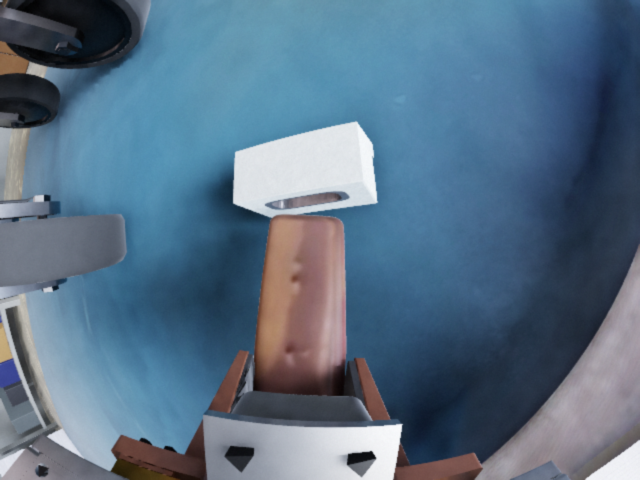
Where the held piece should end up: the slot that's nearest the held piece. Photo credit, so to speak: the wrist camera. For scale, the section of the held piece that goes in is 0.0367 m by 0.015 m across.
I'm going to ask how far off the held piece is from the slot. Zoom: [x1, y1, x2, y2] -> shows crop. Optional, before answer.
[10, 90, 390, 470]
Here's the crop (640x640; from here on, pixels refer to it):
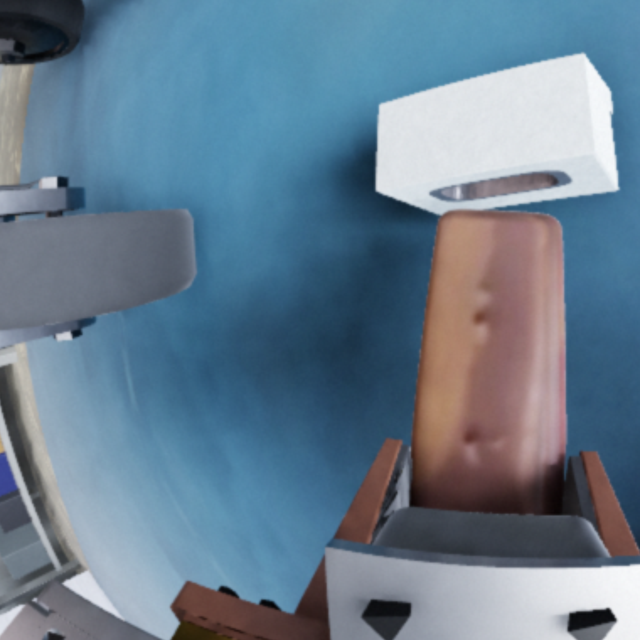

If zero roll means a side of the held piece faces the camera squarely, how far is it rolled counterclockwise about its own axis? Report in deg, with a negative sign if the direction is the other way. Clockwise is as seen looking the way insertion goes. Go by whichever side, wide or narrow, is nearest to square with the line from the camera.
1

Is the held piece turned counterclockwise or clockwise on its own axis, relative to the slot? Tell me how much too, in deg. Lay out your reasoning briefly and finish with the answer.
Across its leading end, its midline runs from [444, 211] to [556, 218]
Matched to the slot, that would run from [451, 219] to [554, 210]
So it's rolled about 23° clockwise
Answer: clockwise, 23°

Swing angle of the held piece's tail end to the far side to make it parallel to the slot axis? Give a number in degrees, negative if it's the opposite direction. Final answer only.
7

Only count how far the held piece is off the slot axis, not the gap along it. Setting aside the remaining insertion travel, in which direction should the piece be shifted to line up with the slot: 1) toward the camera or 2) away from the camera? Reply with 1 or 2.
2

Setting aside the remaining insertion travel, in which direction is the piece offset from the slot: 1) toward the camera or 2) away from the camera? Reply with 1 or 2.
1

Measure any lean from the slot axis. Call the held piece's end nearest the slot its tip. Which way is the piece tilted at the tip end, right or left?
Right

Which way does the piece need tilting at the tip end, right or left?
Left

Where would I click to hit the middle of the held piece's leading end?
[500, 214]

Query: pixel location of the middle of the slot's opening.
[499, 187]

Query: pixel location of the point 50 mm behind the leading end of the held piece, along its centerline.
[490, 391]

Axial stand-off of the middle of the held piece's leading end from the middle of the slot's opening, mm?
11.5 mm

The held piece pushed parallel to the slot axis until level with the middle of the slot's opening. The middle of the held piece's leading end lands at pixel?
[499, 176]
